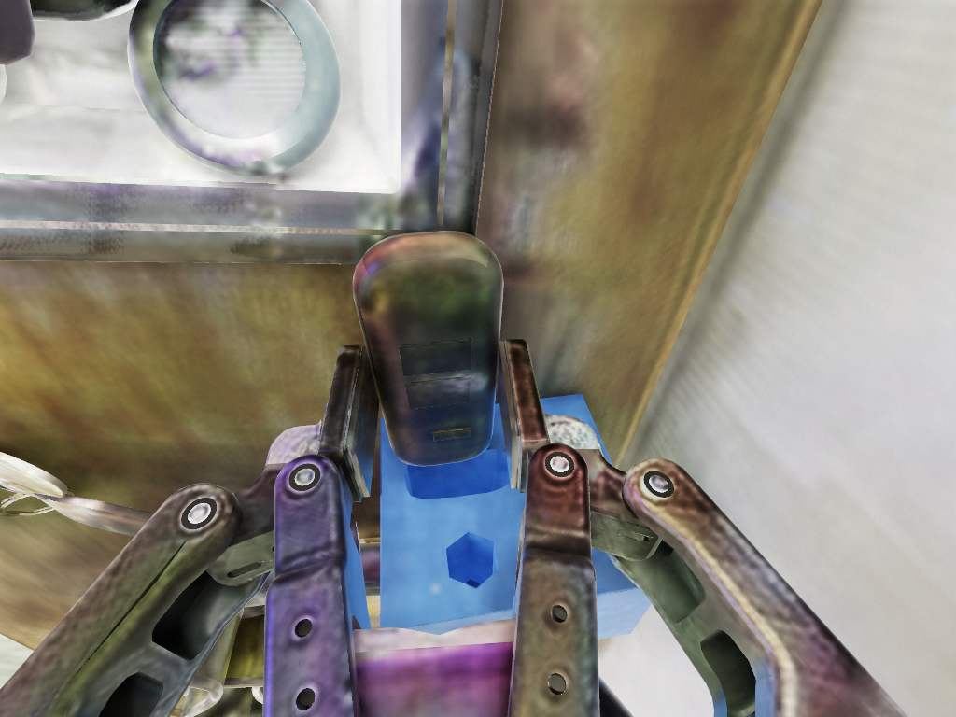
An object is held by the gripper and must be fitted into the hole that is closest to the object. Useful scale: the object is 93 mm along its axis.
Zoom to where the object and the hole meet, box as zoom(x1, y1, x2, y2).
zoom(210, 90, 700, 580)
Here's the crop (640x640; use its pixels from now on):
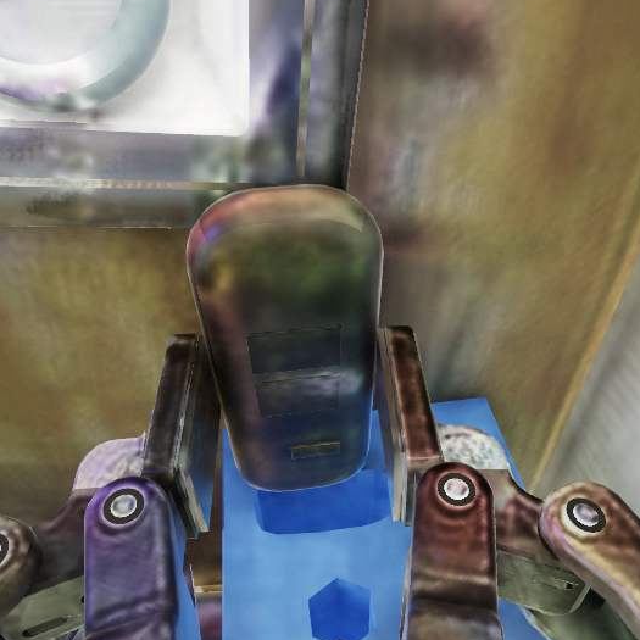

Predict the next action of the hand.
Tilt the object's back end 6° to the far side, pivoting on its leading end. Shift the object 5.4 mm right and 7.1 mm to the near side. Then guide it straight in.

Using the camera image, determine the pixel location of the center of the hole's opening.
[326, 502]

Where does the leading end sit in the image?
[304, 476]

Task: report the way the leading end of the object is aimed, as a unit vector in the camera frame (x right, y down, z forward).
[-0.01, 0.66, 0.75]

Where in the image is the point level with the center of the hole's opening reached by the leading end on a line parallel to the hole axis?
[305, 482]

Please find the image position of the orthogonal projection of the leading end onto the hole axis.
[325, 495]
